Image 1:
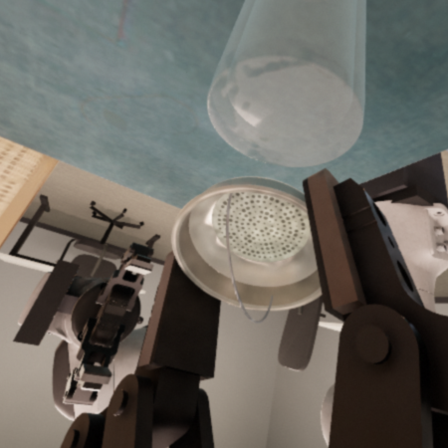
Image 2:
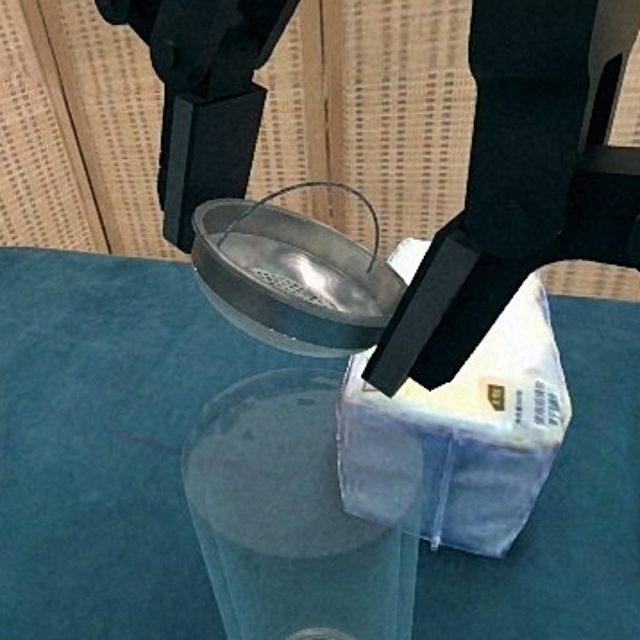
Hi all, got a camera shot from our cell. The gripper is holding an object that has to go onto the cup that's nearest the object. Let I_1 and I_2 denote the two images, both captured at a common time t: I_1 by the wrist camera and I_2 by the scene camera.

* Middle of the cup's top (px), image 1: (281, 124)
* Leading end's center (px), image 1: (260, 225)
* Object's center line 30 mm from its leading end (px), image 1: (242, 301)
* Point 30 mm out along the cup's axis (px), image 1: (269, 184)
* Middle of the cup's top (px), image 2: (296, 444)
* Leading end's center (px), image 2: (279, 307)
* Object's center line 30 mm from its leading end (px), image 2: (334, 188)
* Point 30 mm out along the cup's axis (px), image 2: (287, 361)
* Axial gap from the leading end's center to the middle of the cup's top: 4.66 cm
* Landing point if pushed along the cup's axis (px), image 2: (294, 444)
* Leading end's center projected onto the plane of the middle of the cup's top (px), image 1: (281, 124)

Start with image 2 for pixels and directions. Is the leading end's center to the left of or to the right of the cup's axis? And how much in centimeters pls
Left, 0.05 cm

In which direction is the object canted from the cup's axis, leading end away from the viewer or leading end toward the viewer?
Toward

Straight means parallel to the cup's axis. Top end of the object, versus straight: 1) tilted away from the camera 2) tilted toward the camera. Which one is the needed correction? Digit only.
2

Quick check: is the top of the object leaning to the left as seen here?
No.
